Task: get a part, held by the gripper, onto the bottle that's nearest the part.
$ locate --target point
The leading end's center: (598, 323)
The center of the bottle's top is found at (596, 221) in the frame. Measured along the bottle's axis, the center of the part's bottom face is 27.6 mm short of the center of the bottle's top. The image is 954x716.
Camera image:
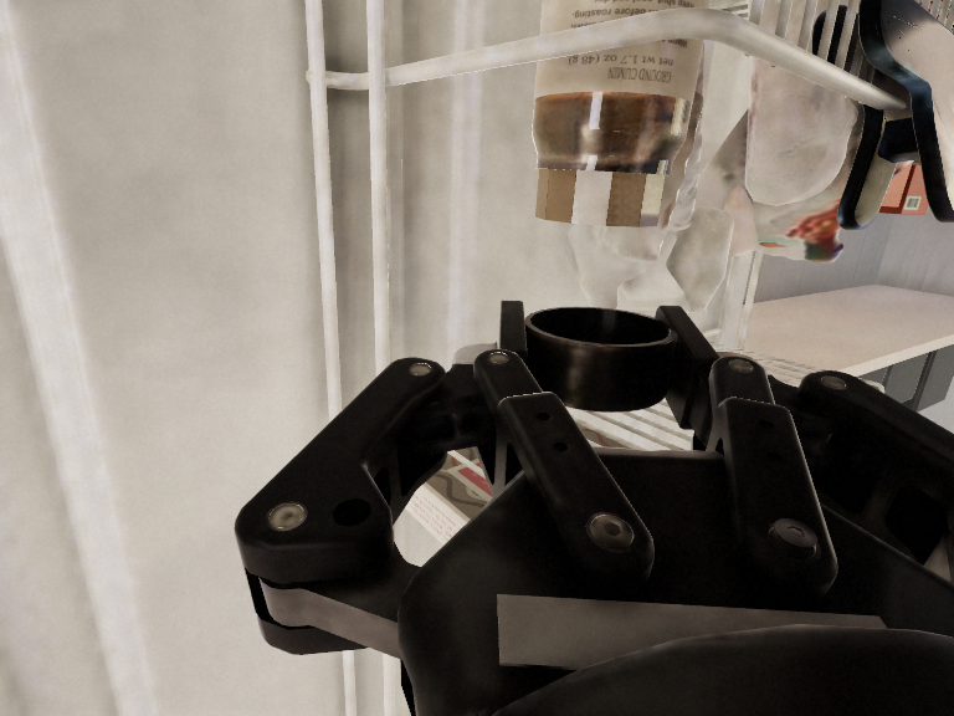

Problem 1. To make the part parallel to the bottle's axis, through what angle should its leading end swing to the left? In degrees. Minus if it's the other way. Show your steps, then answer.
Leading end at (598, 323)
10 mm back along its center line: (595, 356)
If it were straight, that would be at (594, 356)
The difference has a component of 0.6 px to the right
At about 3.41 px/mm, that's 0.6 / 3.41 = 0.2 mm
Its tail end leans asin(0.2 / 10) = 1° that way, so its leading end points to the left
Answer: -1
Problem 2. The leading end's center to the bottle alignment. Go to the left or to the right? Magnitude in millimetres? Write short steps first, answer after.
Leading end at (598, 323), bottle at (596, 221)
Gap along the axis ≈ 27.6 mm
Pushed straight on, it lands at (611, 227)
Its miss has a component of 15.8 px to the right
Scale that way ≈ 3.43 px/mm
Offset = 15.8 / 3.43 = 4.6 mm
Answer: Left, 4.6 mm
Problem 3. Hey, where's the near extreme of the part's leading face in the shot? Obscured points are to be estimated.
(597, 345)
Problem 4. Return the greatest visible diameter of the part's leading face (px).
154 px
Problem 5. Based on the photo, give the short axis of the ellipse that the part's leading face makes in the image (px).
39 px
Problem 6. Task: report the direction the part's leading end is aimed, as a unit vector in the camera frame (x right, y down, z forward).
[0.03, -0.94, -0.33]
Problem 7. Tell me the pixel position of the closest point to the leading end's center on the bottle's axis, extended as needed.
(585, 305)
